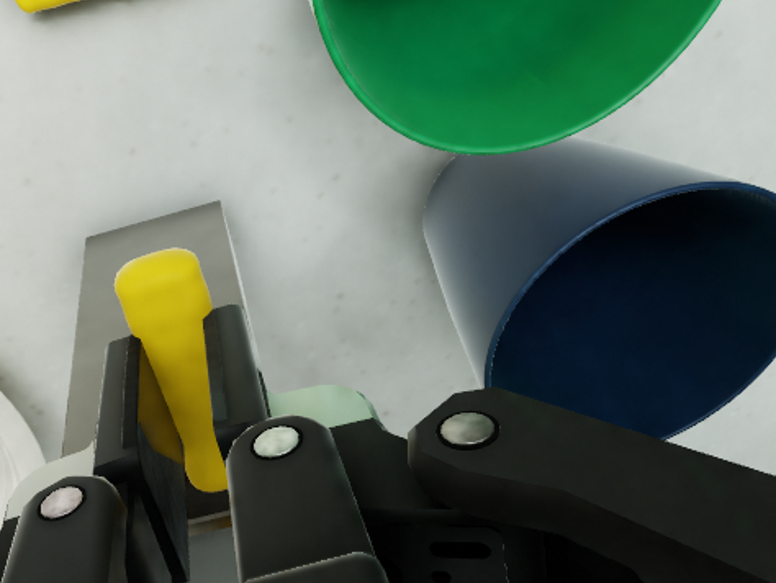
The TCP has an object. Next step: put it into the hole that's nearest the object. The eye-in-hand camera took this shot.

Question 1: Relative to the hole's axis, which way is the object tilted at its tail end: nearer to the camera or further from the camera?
further
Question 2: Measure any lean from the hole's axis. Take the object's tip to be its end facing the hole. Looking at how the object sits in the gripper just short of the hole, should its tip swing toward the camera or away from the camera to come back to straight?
Its tip should swing 6° away from the camera.
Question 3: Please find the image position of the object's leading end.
(229, 479)
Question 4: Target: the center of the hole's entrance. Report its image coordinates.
(205, 492)
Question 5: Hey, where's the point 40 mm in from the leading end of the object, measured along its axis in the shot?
(162, 289)
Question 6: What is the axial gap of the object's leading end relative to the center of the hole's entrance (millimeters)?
1.2 mm
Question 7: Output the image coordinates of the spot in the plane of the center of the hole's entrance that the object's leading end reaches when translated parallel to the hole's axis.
(230, 483)
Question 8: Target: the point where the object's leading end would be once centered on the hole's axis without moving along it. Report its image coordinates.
(203, 487)
